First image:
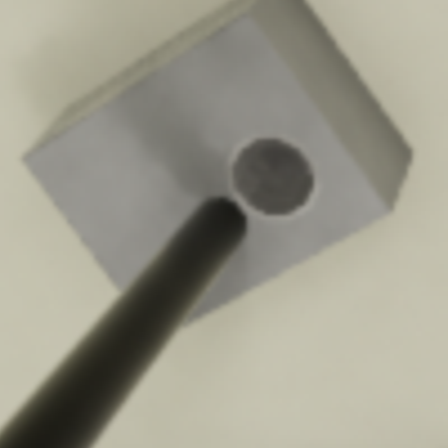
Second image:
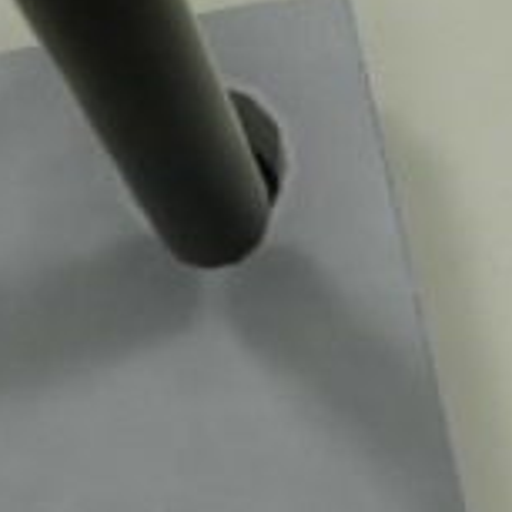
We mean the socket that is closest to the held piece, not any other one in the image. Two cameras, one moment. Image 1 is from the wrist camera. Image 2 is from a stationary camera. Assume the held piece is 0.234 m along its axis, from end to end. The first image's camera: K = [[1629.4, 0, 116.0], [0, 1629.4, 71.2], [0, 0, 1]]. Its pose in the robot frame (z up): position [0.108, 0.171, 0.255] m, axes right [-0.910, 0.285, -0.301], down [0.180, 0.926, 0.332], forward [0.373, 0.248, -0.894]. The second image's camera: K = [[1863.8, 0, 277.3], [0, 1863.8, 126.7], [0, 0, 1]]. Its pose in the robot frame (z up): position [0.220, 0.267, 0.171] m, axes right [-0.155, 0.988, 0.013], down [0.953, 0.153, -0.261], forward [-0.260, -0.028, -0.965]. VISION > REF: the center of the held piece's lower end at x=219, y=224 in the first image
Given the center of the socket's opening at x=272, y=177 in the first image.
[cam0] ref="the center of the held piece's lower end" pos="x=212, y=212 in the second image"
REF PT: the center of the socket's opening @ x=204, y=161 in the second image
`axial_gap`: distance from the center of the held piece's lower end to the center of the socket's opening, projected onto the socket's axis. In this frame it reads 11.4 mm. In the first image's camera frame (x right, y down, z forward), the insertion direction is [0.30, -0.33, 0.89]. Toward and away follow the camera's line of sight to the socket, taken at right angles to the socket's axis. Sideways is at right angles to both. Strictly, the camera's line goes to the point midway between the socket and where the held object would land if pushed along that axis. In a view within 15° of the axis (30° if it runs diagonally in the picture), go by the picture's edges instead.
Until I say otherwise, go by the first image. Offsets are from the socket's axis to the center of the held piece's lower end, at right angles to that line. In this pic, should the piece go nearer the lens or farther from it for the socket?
Nearer
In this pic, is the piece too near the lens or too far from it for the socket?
Too far
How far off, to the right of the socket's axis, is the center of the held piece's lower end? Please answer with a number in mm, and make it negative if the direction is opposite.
-3.5
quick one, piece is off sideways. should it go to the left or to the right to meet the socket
to the right
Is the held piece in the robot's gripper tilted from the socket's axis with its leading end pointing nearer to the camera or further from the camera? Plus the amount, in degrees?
further, 9°
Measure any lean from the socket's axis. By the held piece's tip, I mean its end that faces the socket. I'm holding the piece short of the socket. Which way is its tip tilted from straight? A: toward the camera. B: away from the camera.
B
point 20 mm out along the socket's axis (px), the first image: x=243, y=230
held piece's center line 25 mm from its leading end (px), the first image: x=181, y=272
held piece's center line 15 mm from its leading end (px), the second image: x=176, y=142
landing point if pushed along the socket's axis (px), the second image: x=215, y=243
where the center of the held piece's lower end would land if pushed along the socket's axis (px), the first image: x=237, y=194
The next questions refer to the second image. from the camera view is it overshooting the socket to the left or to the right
to the right
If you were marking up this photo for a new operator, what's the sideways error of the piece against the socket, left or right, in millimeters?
Right, 0.9 mm
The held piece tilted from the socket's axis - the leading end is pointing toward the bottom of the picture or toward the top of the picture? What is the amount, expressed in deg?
down, 6°
